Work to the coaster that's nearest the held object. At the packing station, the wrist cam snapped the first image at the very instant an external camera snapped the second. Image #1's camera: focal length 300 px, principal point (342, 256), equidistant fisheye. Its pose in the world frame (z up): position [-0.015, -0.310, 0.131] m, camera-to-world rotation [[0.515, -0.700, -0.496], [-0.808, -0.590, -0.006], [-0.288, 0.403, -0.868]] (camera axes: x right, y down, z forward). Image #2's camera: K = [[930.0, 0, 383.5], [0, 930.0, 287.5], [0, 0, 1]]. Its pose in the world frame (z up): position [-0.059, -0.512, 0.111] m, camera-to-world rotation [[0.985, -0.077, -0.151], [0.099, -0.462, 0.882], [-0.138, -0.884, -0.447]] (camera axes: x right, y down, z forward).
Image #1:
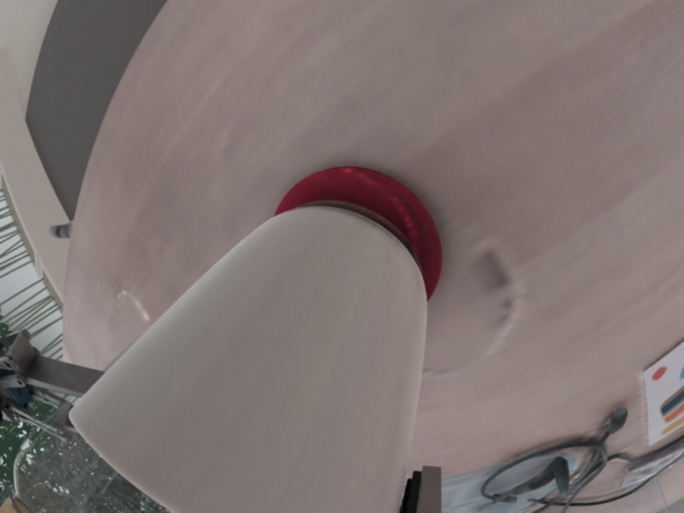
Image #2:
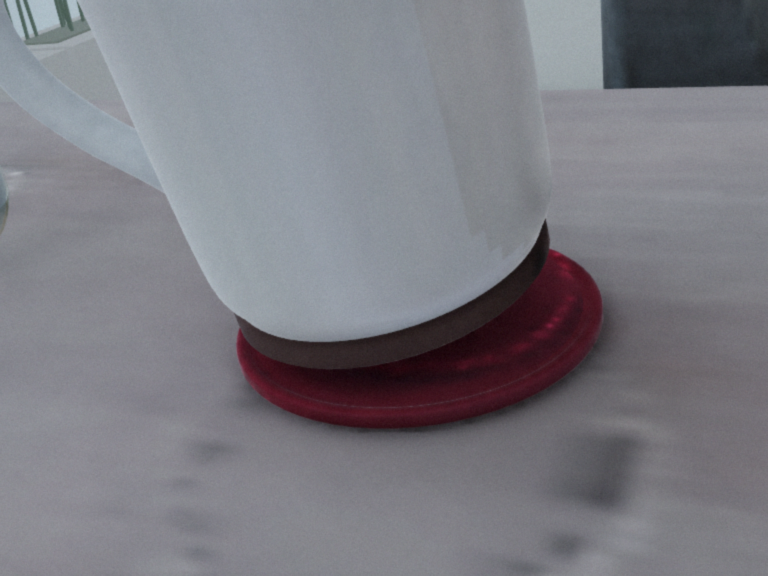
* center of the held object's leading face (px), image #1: (340, 275)
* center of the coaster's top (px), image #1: (349, 258)
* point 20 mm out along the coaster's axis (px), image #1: (337, 277)
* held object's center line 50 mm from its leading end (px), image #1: (297, 360)
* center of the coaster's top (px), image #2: (416, 308)
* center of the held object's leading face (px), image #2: (391, 272)
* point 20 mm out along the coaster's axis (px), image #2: (405, 232)
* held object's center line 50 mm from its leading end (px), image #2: (327, 73)
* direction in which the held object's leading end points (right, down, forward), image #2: [0.27, 0.83, 0.49]
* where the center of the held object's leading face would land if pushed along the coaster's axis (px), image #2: (397, 311)
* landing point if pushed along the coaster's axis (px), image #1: (346, 266)

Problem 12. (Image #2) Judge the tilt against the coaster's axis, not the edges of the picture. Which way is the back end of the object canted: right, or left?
It's canted left.

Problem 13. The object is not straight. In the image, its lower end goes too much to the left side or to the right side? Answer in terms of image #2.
right

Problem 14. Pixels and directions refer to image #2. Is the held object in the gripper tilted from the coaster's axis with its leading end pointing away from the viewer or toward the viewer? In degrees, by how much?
away, 3.3 degrees

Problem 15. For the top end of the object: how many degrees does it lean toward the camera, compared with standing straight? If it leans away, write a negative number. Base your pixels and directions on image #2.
+3.3°

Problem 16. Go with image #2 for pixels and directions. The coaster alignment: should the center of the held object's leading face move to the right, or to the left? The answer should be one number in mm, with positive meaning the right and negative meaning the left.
5

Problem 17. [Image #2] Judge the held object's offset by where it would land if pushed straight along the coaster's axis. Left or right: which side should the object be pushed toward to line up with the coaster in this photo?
right

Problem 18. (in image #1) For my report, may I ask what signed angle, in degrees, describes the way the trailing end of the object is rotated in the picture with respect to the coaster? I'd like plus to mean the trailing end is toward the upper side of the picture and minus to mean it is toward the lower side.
-8.7°

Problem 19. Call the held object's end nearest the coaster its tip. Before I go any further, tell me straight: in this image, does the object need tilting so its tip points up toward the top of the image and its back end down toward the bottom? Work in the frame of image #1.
No

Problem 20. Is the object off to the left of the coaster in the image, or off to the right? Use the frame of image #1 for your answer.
It's off to the left.

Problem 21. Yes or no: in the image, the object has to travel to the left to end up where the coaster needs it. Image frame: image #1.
No
